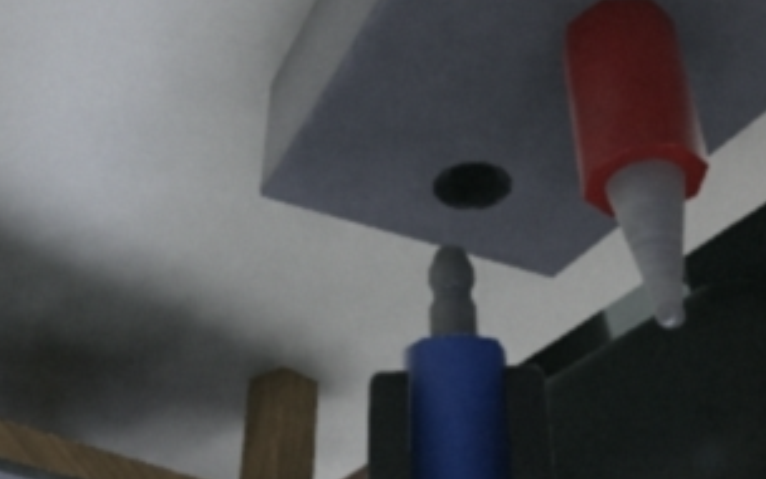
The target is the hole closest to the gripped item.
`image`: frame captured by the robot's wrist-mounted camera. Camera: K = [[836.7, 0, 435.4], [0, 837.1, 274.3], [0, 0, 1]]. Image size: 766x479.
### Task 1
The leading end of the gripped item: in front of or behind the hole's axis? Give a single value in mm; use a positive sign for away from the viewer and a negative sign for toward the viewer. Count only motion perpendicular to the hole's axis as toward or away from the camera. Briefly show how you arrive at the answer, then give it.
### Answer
Leading end at [450, 250], hole at [472, 186]
Gap along the axis ≈ 18.0 mm
Pushed straight in, it lands at [446, 167]
Its miss has a component of 20.3 px toward the viewer
Scale that way ≈ 3.27 px/mm
Offset = 20.3 / 3.27 = 6.2 mm
Final answer: -6.2
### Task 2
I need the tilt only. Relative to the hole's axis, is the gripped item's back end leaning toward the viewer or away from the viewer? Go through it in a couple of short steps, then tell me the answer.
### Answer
If it were straight, the gripped item would be seen about 57° from end-on
It's seen about 66° from end-on
Its back end leans 66 - 57 = 9° away from the viewer, so its leading end points toward the viewer
Final answer: away
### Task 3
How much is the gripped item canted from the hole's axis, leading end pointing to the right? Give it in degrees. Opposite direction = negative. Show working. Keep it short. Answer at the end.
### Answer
Leading end at [450, 250]
30 mm back along its center line: [457, 421]
If it were straight, that would be at [457, 413]
The difference has a component of 1.2 px to the left
At about 6.36 px/mm, that's 1.2 / 6.36 = 0.2 mm
Its back end leans asin(0.2 / 30) = 0° that way
Final answer: 0
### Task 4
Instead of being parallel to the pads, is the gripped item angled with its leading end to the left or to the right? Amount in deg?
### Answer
0°
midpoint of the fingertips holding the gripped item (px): [456, 390]
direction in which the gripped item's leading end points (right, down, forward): [-0.03, -0.92, 0.39]
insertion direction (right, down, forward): [-0.03, -0.86, 0.52]
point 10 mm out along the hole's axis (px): [475, 230]
